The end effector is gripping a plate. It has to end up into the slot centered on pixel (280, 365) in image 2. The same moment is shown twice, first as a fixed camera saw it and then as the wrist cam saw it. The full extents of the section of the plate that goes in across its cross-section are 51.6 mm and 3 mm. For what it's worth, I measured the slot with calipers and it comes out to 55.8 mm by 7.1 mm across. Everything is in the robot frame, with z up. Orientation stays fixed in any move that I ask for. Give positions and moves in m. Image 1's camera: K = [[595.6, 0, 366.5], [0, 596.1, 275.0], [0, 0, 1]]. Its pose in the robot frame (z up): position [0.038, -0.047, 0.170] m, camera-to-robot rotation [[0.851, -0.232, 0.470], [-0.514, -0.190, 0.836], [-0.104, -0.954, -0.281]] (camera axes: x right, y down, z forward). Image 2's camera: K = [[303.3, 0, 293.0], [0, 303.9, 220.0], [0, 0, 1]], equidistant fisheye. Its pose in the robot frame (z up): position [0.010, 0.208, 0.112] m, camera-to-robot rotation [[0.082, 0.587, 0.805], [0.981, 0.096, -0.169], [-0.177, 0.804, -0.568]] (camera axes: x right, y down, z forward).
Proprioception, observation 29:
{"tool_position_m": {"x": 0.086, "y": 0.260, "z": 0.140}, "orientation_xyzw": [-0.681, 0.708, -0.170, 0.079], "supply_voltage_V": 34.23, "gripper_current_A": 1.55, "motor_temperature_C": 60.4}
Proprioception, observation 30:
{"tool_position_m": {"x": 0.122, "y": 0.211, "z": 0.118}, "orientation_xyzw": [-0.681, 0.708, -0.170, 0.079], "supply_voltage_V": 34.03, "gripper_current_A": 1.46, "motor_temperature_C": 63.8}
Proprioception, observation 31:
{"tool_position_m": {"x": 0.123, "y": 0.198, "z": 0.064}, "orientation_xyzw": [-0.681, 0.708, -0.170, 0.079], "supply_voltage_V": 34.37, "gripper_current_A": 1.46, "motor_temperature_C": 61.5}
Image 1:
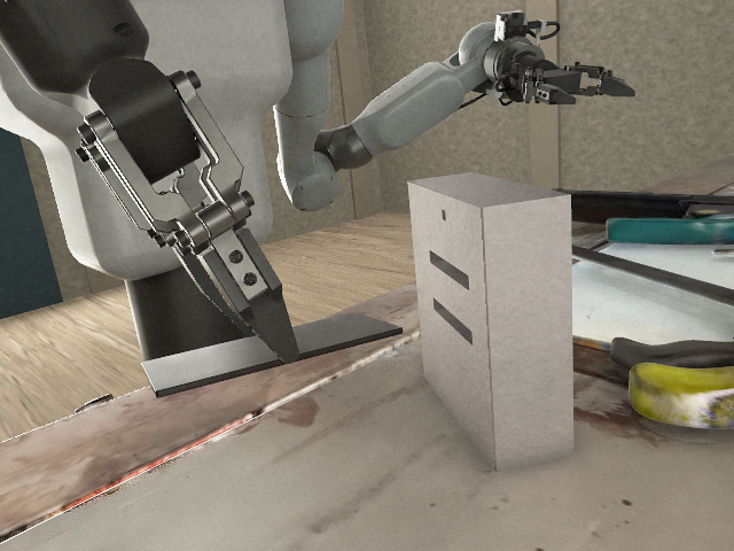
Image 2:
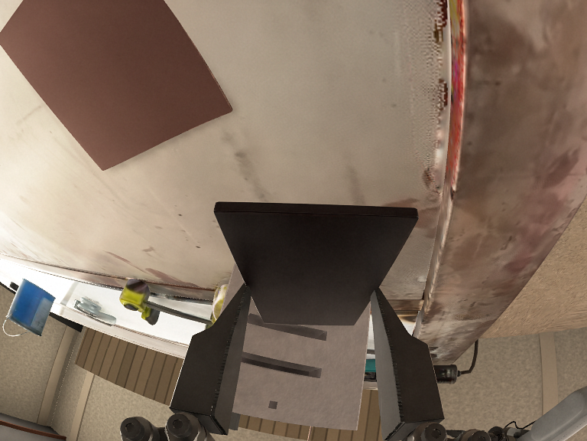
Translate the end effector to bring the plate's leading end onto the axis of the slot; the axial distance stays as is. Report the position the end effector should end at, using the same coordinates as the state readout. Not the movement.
{"x": 0.122, "y": 0.194, "z": 0.087}
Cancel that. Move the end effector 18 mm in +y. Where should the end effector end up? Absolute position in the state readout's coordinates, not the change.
{"x": 0.123, "y": 0.216, "z": 0.064}
